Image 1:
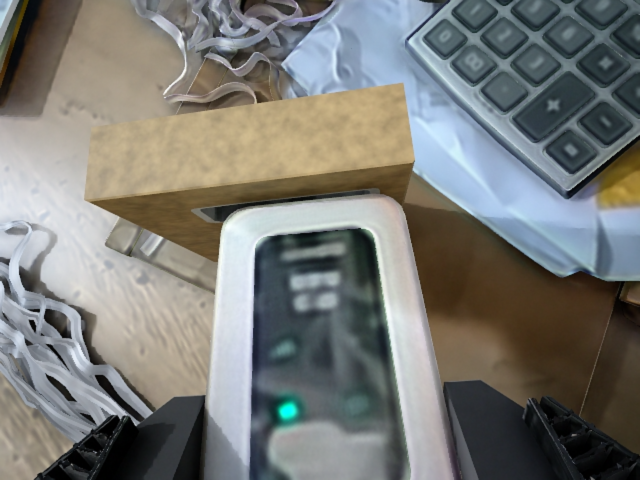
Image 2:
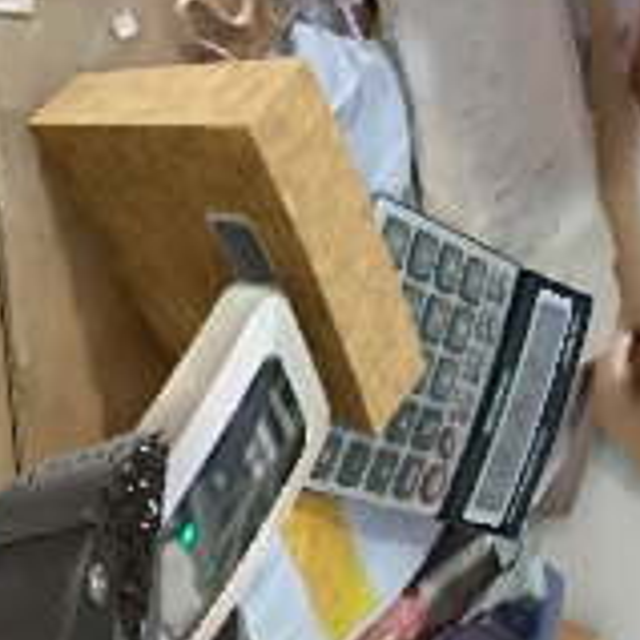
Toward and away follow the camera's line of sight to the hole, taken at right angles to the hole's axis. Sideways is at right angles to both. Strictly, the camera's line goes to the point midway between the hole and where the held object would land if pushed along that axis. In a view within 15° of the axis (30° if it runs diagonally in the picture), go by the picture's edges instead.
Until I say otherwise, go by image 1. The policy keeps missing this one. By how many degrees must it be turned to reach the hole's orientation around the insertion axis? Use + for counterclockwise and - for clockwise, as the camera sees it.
2°
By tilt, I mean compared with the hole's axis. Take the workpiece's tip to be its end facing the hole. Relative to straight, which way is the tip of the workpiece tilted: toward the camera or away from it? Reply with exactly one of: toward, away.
away
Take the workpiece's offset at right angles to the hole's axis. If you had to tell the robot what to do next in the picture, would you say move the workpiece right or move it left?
I'd say move it left.
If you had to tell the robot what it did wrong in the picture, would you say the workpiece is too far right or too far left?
I'd say it's too far right.
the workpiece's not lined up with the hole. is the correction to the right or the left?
to the left
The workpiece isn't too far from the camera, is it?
No, it isn't.
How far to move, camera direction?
7.8 mm away from the camera.
